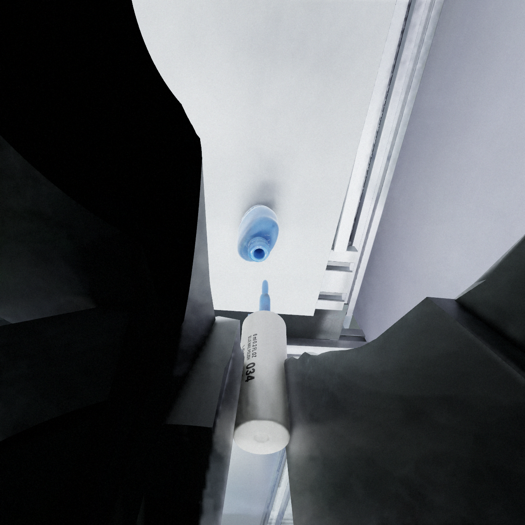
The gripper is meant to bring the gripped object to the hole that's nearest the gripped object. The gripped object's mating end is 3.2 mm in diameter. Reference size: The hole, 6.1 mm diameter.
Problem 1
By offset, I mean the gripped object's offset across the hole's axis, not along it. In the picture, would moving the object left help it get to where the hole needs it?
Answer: Yes
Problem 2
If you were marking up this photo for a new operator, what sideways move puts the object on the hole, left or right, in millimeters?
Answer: Left, 1.9 mm
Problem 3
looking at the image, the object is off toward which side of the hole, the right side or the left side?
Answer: the right side
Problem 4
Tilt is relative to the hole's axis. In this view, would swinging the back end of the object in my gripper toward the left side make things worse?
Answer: Yes
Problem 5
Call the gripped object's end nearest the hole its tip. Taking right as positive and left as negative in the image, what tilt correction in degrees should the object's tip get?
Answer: -4°
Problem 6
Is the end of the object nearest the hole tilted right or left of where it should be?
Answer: right
